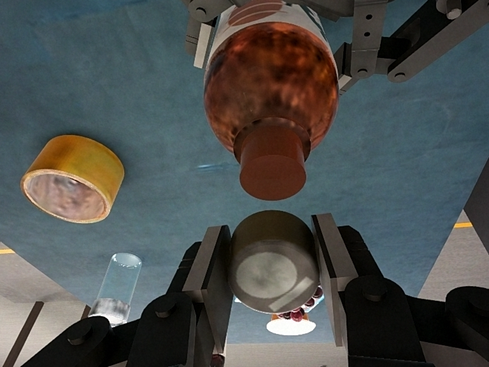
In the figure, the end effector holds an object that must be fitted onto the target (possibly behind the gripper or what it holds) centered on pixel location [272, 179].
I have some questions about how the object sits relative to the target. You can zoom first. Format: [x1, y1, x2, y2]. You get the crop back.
[150, 130, 370, 350]
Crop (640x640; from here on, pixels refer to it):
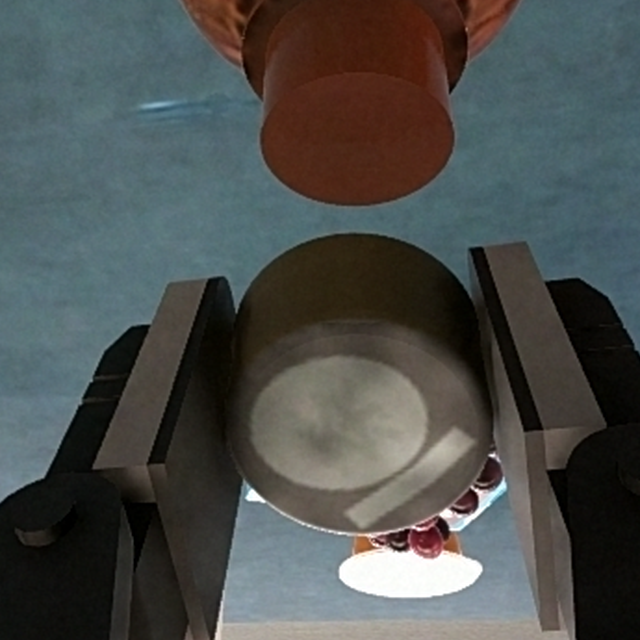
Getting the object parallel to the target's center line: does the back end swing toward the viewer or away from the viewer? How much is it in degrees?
Away, 25°
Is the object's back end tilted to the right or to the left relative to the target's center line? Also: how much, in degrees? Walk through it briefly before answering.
Leading end at x=355, y=341
10 mm back along its center line: x=356, y=390
If it were straight, that would be at x=357, y=415
The difference has a component of 0.1 px to the left
At about 8.61 px/mm, that's 0.1 / 8.61 = 0.0 mm
Its back end leans asin(0.0 / 10) = 0° that way
Answer: 0°
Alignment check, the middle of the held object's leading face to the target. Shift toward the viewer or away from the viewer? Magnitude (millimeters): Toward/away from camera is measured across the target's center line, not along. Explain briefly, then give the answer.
Leading end at x=355, y=341, target at x=356, y=144
Gap along the axis ≈ 20.5 mm
Pushed straight on, it lands at x=351, y=214
Its miss has a component of 69.8 px away from the viewer
Scale that way ≈ 4.88 px/mm
Offset = 69.8 / 4.88 = 14.3 mm
Answer: Toward, 14.3 mm
